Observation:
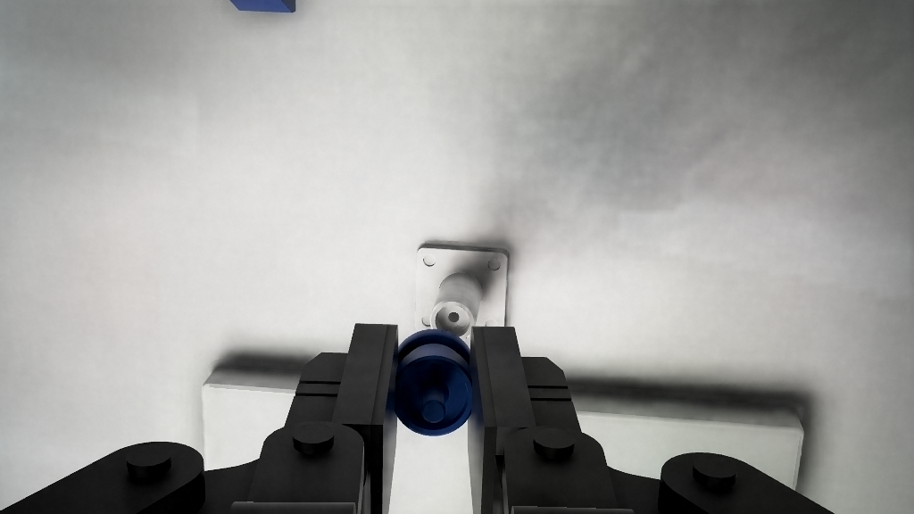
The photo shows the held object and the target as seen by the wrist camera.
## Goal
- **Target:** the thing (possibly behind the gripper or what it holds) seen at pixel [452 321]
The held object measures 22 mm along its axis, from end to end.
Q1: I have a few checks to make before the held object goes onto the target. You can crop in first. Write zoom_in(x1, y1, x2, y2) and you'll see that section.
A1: zoom_in(320, 270, 530, 480)
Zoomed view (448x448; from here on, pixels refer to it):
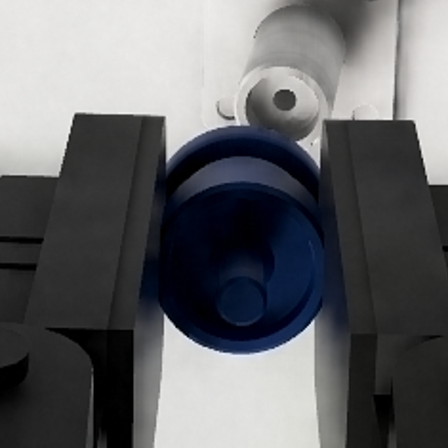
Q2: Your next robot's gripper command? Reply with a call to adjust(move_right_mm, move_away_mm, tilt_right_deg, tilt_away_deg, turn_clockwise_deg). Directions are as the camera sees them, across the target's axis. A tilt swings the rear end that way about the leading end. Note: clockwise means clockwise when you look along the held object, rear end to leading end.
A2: adjust(0.9, -3.5, -5, 9, 0)
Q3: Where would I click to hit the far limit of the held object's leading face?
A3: (218, 294)
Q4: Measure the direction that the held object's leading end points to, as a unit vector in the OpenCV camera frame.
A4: [-0.02, -0.19, 0.98]
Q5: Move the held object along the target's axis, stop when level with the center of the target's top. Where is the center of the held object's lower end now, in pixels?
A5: (261, 143)
